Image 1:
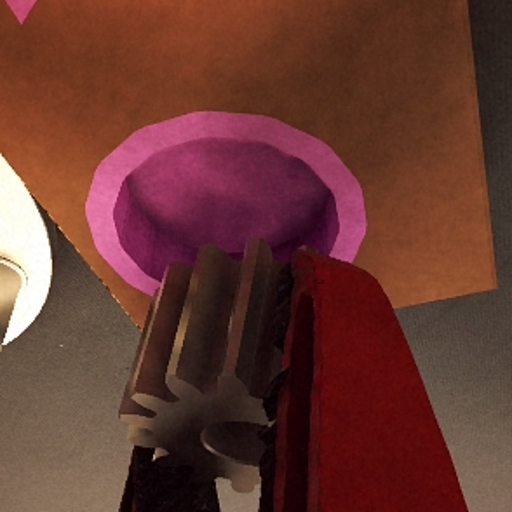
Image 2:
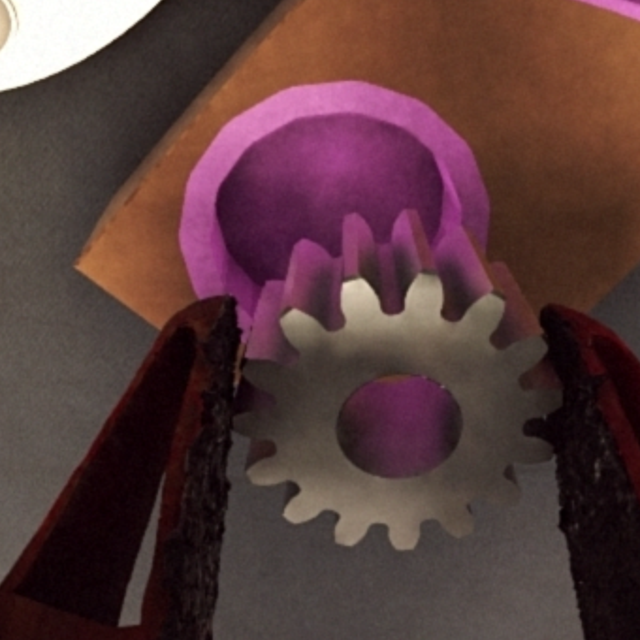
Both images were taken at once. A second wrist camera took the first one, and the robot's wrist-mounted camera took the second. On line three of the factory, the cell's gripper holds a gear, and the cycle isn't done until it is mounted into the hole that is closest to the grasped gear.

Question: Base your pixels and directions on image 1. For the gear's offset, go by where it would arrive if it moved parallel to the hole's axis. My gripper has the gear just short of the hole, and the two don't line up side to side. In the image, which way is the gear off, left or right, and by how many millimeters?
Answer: Right, 8.9 mm
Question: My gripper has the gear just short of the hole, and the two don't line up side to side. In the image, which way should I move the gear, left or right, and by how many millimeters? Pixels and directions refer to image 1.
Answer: Left, 8.9 mm
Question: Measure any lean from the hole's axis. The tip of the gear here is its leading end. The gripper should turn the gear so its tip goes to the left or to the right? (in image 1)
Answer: So the tip goes to the left.
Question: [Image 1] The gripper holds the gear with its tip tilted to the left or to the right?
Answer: The tip is tilted to the right.
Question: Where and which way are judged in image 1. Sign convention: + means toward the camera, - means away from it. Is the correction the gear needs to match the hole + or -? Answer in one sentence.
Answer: The correction is -.
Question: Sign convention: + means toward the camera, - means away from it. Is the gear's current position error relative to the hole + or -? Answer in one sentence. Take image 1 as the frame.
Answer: The error is +.
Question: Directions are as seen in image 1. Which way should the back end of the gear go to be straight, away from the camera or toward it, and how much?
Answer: Toward the camera, 2 degrees.
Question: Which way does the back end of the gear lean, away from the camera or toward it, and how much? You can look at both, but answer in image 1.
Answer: Away from the camera, 2 degrees.
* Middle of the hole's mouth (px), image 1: (226, 229)
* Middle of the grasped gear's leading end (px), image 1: (270, 316)
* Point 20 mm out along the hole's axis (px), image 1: (222, 305)
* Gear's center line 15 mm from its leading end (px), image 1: (258, 388)
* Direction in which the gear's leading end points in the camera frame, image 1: [0.15, -0.80, 0.58]
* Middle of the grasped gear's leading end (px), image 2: (389, 339)
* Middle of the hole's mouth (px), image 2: (337, 236)
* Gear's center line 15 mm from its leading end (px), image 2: (395, 387)
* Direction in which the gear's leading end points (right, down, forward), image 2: [0.05, -0.29, 0.96]
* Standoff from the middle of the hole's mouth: 24.4 mm
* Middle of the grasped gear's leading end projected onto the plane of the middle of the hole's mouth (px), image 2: (370, 269)
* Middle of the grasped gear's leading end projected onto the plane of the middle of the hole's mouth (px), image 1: (270, 221)
